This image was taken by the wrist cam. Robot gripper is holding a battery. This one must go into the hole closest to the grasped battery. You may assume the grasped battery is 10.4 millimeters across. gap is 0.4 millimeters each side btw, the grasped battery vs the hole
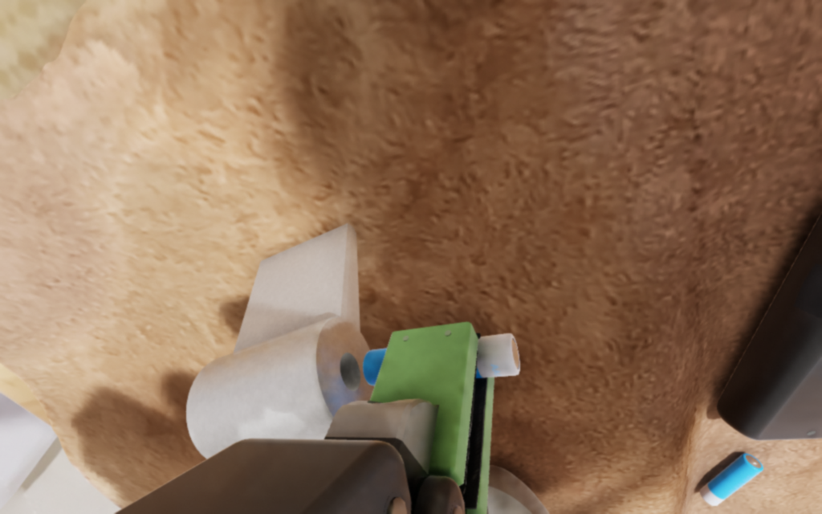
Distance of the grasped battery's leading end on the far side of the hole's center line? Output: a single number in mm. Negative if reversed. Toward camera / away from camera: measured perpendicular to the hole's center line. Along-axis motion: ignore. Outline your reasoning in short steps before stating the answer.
Leading end at (368, 368), hole at (350, 371)
Gap along the axis ≈ 3.7 mm
Pushed straight in, it lands at (358, 371)
Its miss has a component of 7.3 px away from the camera
Scale that way ≈ 1.67 px/mm
Offset = 7.3 / 1.67 = 4.4 mm
=> 4.4
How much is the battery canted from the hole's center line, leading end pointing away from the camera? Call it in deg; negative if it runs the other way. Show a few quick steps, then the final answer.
If it were straight, the battery would be seen about 63° from end-on
It's seen about 57° from end-on
Its back end leans 63 - 57 = 6° towards the camera, so its leading end points away from the camera
=> 6
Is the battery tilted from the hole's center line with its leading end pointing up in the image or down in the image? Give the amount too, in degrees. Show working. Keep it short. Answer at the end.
Leading end at (368, 368)
30 mm back along its center line: (462, 358)
If it were straight, that would be at (460, 340)
The difference has a component of 18.0 px down in the image
At about 3.77 px/mm, that's 18.0 / 3.77 = 4.8 mm
Its back end leans asin(4.8 / 30) = 9° that way, so its leading end points up in the image
=> up, 9°
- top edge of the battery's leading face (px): (366, 350)
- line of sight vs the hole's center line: 60°
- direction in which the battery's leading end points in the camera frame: [-0.89, 0.21, 0.40]
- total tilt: 11°
